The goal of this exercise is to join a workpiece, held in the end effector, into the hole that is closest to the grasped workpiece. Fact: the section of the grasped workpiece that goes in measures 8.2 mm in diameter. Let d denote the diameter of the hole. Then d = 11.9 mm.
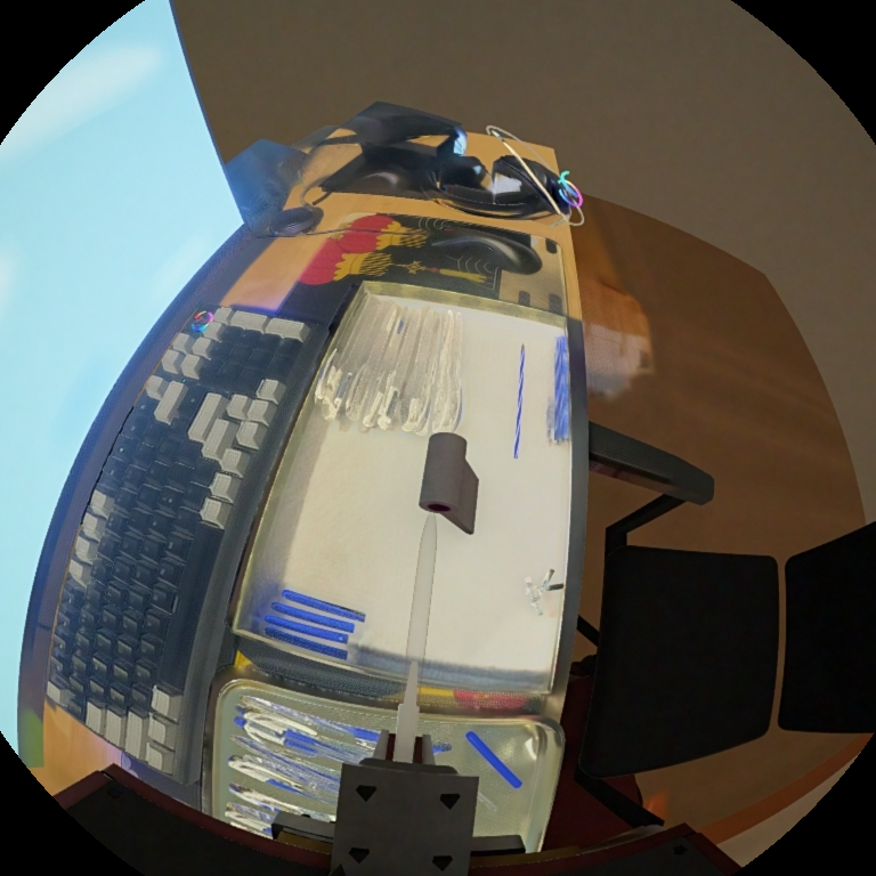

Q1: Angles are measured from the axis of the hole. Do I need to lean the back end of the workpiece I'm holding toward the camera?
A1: No.
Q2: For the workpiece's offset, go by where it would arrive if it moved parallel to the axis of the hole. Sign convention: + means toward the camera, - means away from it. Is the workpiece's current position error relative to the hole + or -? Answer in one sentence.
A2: The error is -.
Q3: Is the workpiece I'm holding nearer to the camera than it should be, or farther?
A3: It's farther than it should be.
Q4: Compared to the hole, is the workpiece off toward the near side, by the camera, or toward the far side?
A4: Toward the far side, 5 mm.
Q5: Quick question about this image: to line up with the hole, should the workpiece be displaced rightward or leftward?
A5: It should be displaced rightward.
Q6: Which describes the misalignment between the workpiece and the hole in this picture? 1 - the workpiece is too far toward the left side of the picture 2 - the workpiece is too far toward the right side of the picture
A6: 1
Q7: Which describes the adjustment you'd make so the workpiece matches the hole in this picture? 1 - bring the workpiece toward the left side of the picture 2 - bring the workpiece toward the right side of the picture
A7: 2
